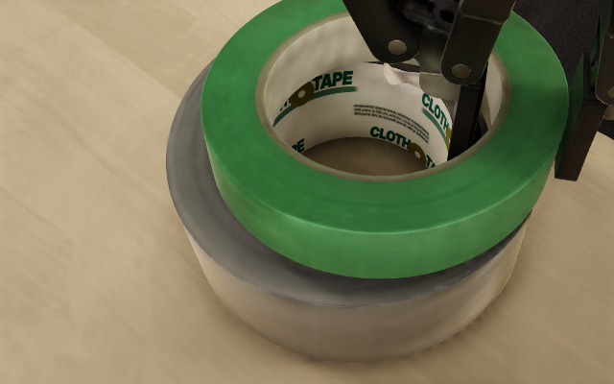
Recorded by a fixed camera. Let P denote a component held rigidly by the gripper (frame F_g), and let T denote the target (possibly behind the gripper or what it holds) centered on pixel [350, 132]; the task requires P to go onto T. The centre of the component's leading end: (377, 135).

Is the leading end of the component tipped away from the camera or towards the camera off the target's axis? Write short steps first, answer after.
If it were straight, the component would be seen about 39° from end-on
It's seen about 41° from end-on
Its back end leans 41 - 39 = 2° away from the camera, so its leading end points towards the camera
So: towards

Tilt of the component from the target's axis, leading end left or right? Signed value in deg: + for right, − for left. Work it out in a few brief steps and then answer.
Leading end at (377, 135)
20 mm back along its center line: (378, 95)
If it were straight, that would be at (377, 97)
The difference has a component of 1.4 px right
At about 3.05 px/mm, that's 1.4 / 3.05 = 0.5 mm
Its back end leans asin(0.5 / 20) = 1° that way, so its leading end points left
So: -1

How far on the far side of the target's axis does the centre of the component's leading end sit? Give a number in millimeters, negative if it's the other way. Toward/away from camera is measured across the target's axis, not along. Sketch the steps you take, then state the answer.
Leading end at (377, 135), target at (350, 132)
Gap along the axis ≈ 8.1 mm
Pushed straight on, it lands at (377, 149)
Its miss has a component of 17.2 px towards the camera
Scale that way ≈ 2.15 px/mm
Offset = 17.2 / 2.15 = 8.0 mm
So: -8.0
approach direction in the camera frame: [0.09, 0.56, 0.83]
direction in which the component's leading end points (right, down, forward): [0.06, 0.60, 0.80]
